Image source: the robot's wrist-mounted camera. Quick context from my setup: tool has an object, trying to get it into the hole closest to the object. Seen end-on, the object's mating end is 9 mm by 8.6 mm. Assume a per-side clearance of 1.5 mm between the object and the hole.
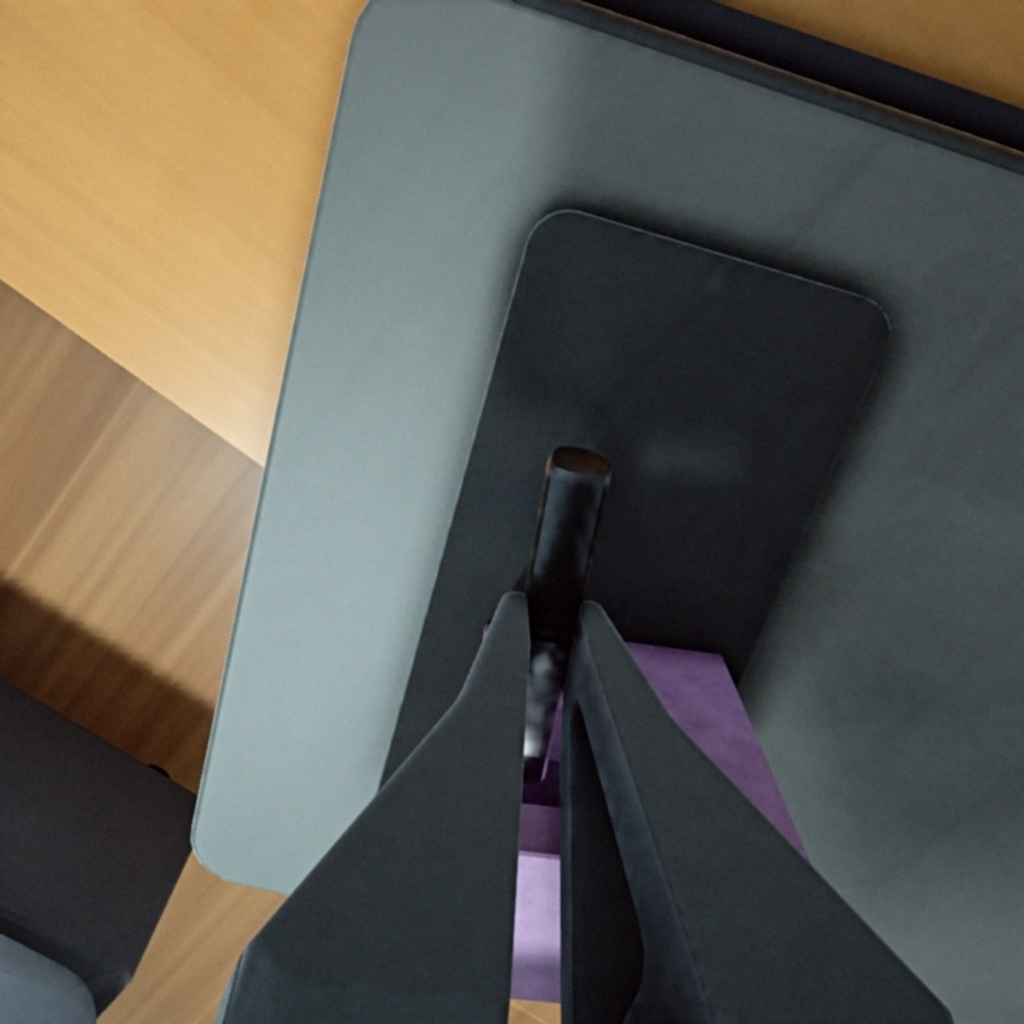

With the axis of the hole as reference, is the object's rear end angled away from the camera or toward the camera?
toward
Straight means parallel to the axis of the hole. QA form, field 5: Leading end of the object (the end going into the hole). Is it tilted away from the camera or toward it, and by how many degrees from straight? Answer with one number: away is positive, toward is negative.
8.7°
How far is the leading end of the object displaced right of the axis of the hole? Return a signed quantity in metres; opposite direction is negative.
-0.0036
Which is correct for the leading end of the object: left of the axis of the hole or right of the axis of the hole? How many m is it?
0.0036 m left
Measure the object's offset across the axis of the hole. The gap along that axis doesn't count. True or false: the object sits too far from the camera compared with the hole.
True
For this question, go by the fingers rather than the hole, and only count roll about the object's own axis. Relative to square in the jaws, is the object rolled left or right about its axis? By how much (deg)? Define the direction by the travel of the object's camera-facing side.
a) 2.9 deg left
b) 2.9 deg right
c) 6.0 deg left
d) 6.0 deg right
c
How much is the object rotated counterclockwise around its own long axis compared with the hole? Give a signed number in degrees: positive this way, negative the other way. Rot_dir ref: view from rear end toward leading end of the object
-6.1
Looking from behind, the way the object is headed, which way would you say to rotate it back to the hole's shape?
Counterclockwise.
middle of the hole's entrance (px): [539, 781]
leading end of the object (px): [521, 765]
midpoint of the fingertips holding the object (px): [546, 623]
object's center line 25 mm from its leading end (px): [542, 656]
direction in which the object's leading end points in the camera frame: [-0.13, 0.85, 0.51]
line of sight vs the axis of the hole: 51.2 deg
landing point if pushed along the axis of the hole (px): [519, 771]
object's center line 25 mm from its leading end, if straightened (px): [543, 642]
